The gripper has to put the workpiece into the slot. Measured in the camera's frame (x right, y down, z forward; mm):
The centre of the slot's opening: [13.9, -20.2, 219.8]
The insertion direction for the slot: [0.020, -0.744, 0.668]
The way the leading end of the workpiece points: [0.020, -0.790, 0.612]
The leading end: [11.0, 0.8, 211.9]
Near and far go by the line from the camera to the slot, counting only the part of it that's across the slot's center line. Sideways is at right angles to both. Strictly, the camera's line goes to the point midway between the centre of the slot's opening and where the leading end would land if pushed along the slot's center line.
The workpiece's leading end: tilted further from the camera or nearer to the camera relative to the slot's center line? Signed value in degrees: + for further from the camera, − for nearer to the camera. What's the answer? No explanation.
-4

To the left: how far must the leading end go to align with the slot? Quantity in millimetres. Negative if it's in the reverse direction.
-2.9

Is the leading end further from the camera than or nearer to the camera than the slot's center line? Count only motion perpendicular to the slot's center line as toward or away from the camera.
Further

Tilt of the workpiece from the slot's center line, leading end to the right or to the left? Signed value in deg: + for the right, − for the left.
0
